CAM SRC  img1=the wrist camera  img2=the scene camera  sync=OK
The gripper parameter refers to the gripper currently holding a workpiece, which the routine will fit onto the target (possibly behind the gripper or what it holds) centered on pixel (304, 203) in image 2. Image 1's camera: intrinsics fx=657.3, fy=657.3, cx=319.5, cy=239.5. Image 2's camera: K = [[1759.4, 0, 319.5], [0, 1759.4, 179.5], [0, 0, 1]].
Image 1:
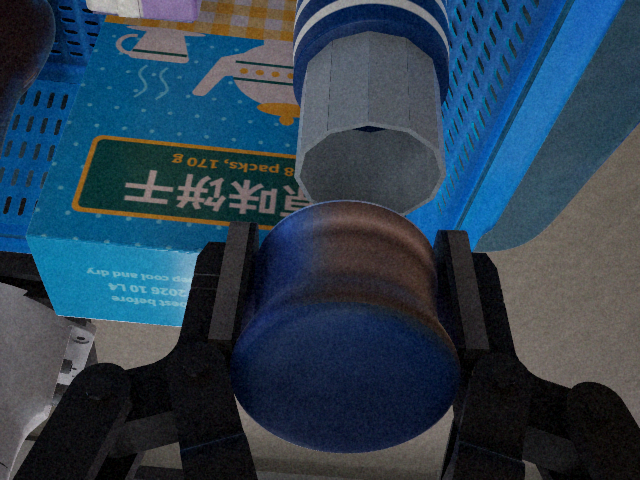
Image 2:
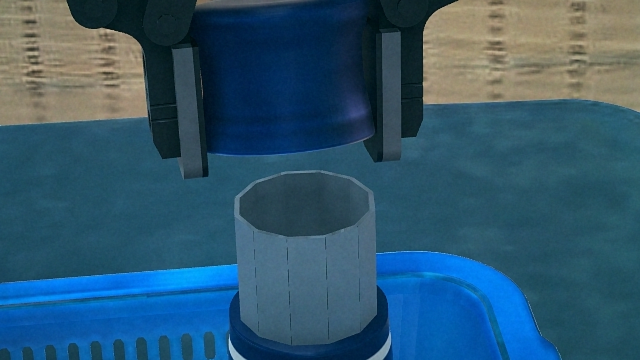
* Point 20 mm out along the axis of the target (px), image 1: [369, 236]
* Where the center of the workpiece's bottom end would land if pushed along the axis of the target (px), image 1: [348, 197]
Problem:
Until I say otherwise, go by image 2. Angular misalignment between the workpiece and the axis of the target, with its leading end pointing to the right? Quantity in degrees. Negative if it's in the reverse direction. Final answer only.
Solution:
3
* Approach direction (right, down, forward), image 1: [0.05, -0.82, 0.57]
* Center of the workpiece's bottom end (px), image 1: [345, 275]
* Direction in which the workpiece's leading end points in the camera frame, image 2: [0.09, 0.98, 0.18]
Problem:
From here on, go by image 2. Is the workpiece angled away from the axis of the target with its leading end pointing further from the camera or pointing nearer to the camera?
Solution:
Nearer
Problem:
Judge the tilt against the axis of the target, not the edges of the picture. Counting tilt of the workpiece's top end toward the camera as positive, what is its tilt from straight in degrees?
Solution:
-18°
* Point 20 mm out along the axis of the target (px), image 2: [302, 140]
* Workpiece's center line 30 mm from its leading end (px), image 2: [278, 29]
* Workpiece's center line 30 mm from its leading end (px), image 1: [344, 362]
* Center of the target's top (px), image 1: [369, 175]
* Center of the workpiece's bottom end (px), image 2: [288, 139]
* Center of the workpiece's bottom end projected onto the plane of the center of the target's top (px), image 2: [292, 222]
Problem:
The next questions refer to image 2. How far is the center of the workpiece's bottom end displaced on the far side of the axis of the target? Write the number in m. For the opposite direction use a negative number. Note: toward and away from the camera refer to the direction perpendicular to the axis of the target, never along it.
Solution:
-0.0106
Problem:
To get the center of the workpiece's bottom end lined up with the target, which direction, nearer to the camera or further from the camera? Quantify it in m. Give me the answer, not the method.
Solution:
Further, 0.0106 m
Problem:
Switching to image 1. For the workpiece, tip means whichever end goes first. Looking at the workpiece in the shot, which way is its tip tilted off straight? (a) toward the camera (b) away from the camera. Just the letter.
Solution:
b
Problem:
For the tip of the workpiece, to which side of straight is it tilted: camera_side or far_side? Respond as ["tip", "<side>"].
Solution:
["tip", "far_side"]
